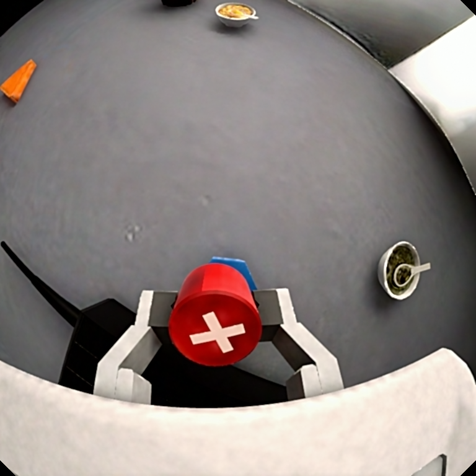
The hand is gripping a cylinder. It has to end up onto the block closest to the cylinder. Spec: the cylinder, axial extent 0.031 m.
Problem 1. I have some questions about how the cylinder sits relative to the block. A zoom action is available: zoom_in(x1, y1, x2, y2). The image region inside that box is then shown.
zoom_in(150, 250, 320, 420)
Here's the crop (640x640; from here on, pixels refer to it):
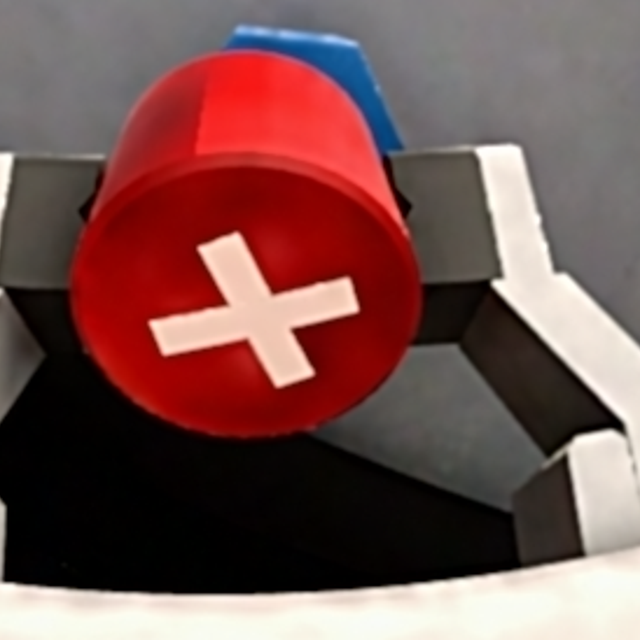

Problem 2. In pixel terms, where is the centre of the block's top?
(286, 144)

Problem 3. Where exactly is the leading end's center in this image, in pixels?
(246, 172)

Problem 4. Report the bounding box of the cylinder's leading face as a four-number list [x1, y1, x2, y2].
[117, 49, 374, 281]

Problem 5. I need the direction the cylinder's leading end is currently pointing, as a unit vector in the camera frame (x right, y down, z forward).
[-0.09, -0.16, 0.98]

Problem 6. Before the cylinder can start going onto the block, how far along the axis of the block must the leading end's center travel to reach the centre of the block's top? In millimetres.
Unclear from nearly end-on: roughly 10 to 22 mm. A side view would settle it.

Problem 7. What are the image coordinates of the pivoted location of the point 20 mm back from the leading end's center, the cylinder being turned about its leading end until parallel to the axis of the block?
(244, 213)

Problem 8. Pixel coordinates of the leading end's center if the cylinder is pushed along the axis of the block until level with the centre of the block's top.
(247, 155)

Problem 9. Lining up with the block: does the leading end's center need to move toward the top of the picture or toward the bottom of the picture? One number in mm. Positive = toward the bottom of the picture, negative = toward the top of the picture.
-1.5

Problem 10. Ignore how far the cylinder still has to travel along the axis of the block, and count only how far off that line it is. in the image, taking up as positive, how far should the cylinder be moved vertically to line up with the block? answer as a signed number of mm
+1.5 mm

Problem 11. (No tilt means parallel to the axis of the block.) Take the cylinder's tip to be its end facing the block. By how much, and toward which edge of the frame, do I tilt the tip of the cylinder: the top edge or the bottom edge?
13° toward the bottom edge

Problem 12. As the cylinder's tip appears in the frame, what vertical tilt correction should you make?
Tip tilted down

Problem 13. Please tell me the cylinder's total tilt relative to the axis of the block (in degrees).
13
